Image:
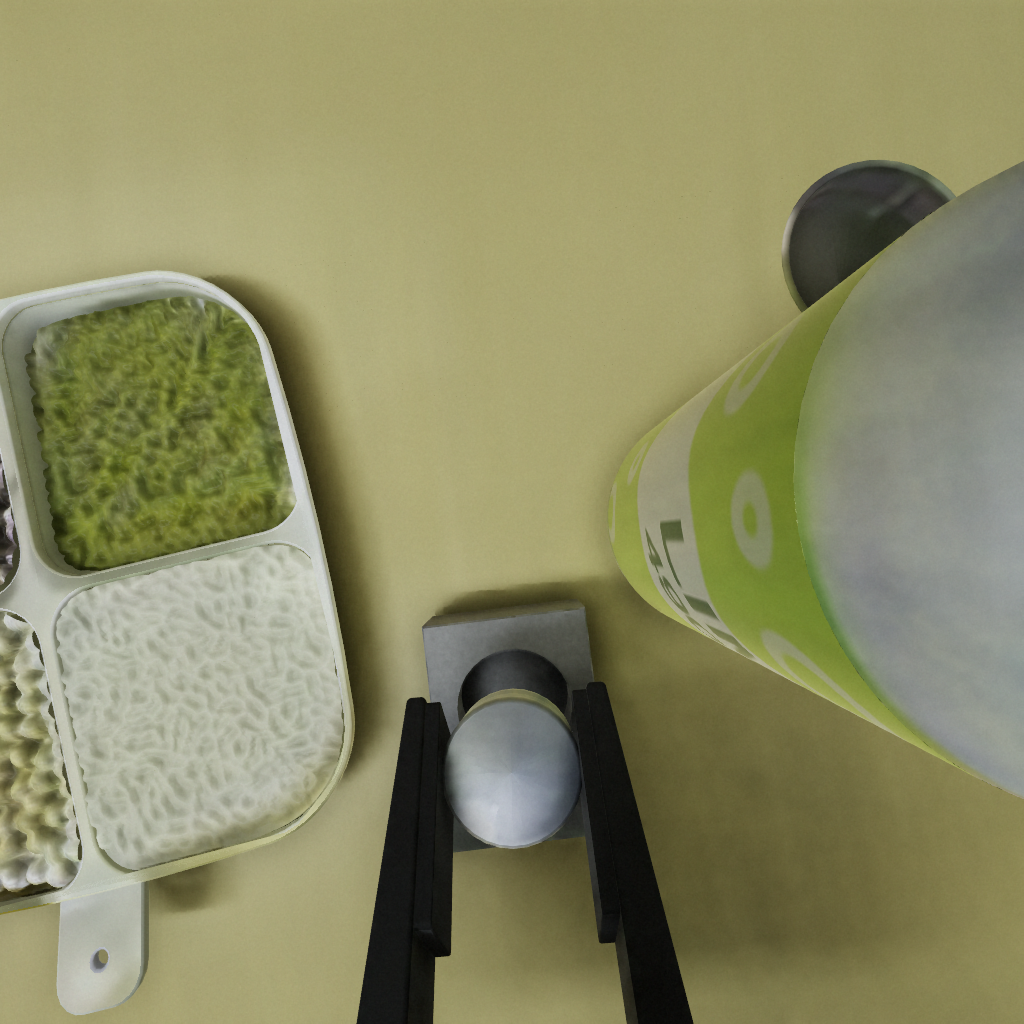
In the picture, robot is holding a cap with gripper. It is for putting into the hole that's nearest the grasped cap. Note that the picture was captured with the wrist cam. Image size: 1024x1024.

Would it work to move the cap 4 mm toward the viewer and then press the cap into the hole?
Not yet. Swing the cap's rear end 9 deg away from the viewer, pivoting on its leading end. Then make that move, and guide it straight in.
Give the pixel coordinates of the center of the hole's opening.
[514, 706]
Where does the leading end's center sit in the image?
[514, 751]
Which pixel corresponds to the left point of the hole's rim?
[457, 706]
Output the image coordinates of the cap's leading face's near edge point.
[514, 688]
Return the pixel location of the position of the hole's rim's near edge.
[514, 648]
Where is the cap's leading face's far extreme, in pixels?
[514, 816]
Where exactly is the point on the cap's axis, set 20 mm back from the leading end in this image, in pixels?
[511, 770]
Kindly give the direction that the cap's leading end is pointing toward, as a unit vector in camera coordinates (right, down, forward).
[0.03, 0.19, 0.98]
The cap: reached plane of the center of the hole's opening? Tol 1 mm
no
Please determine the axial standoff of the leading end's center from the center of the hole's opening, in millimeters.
23 mm
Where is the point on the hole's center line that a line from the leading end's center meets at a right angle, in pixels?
[514, 733]
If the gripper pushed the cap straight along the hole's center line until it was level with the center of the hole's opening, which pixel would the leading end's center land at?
[514, 721]
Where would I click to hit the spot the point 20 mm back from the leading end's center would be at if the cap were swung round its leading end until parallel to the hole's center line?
[514, 785]
